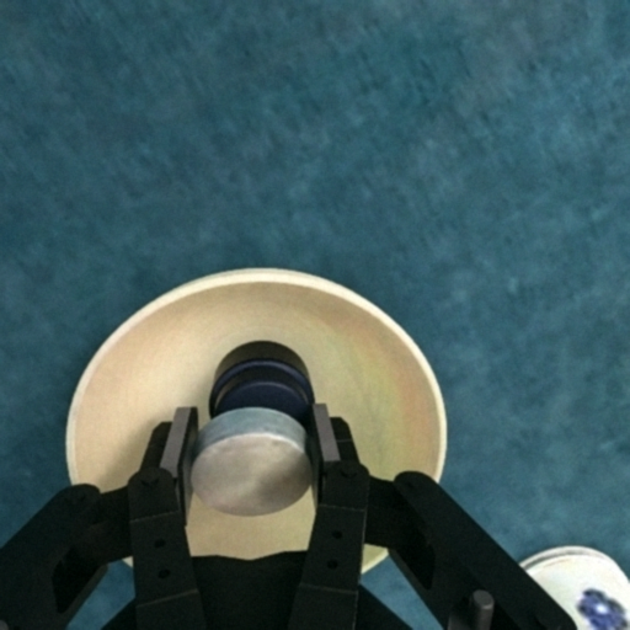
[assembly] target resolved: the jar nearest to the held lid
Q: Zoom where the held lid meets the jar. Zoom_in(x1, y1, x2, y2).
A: zoom_in(140, 310, 360, 530)
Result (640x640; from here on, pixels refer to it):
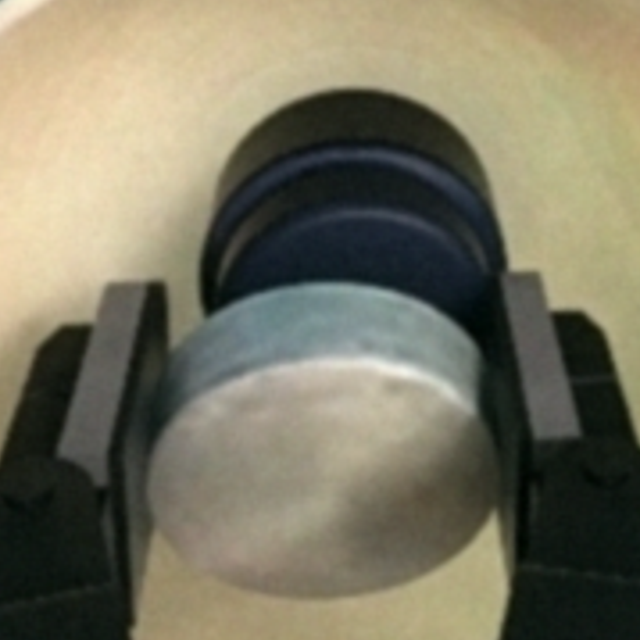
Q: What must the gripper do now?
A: Tilt the held lid's rear end 15 degrees closer to the camera, pivoting on its leading end. Shift the held lid 3.4 mm right and 5.5 mm closer to the camera. Then push it straight on.
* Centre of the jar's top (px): (355, 332)
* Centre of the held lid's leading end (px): (326, 405)
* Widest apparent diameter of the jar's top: 279 px
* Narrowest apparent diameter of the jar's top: 243 px
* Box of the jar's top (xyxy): [215, 207, 494, 450]
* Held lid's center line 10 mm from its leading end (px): (325, 472)
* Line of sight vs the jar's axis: 30 degrees
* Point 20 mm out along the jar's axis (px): (355, 425)
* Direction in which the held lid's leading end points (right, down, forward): [-0.09, -0.55, 0.83]
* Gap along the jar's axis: 7.5 mm
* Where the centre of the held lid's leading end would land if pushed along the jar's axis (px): (326, 372)
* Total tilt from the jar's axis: 15 degrees
